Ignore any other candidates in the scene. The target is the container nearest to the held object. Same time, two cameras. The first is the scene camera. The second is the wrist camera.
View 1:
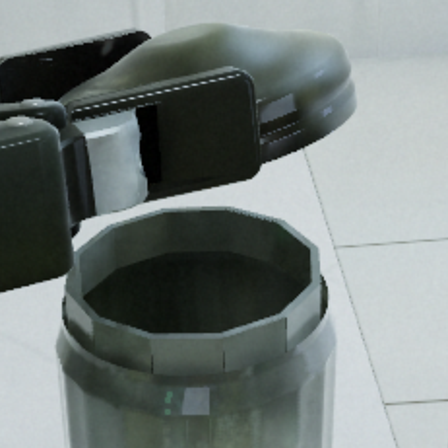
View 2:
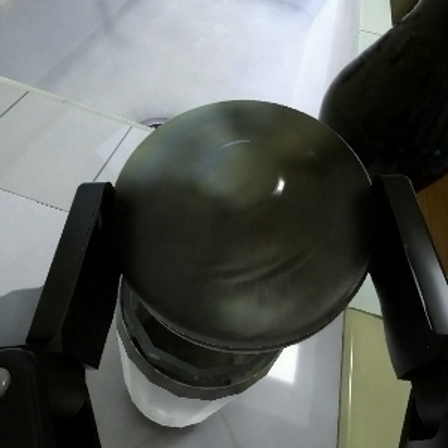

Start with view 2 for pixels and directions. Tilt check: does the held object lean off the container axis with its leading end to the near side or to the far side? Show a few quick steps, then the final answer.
Leading end at [242, 218]
20 mm back along its center line: [240, 180]
If it were straight, that would be at [260, 173]
The difference has a component of 11.5 px to the near side
At about 3.21 px/mm, that's 11.5 / 3.21 = 3.6 mm
Its tail end leans asin(3.6 / 20) = 10° that way, so its leading end points to the far side
Answer: far side
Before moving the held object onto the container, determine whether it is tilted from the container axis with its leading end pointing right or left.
right
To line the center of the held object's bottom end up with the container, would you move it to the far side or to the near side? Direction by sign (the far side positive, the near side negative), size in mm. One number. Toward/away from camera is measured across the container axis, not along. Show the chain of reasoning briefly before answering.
View 2: leading end at [242, 218], container at [213, 277]
View 1: leading end at [202, 135], container at [191, 266]
Let g be the gap along the axis, d the offset away from view 2's camera, and s the offset to the right in view 2
s ≈ 1.3 mm
In view 2 it looks 17.6 mm out along the axis: 0.42 g + 0.91 d - 0.01 s = 17.6
In view 1 it looks 29.1 mm out along the axis: 0.85 g - 0.53 s = 29.1
Solving: g = 35.0 mm, d = 3.2 mm
Answer: -3.2
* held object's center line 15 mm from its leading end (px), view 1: [188, 70]
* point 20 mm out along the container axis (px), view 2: [224, 251]
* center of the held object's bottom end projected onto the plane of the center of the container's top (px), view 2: [220, 271]
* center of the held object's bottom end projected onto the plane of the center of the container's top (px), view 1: [205, 269]
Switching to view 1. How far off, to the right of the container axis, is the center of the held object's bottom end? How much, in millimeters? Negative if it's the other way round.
3.3
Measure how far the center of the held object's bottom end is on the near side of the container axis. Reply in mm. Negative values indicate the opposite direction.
1.3
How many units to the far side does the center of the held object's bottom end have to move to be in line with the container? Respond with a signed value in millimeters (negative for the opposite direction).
1.3
